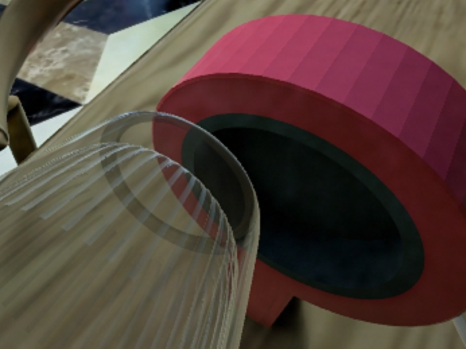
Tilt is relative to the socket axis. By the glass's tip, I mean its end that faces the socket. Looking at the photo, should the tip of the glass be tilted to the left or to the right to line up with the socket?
To the right.
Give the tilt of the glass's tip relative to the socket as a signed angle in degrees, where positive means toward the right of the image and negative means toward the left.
-3°
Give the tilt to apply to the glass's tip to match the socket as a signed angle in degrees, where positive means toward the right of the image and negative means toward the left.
+3°
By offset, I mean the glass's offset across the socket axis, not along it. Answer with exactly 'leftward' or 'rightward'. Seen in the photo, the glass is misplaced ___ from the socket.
leftward
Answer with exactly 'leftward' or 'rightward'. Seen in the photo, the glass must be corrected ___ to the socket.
rightward
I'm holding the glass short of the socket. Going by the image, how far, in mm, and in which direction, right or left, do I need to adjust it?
32 mm, right
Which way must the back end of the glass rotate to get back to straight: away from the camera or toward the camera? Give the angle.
Away from the camera, 10°
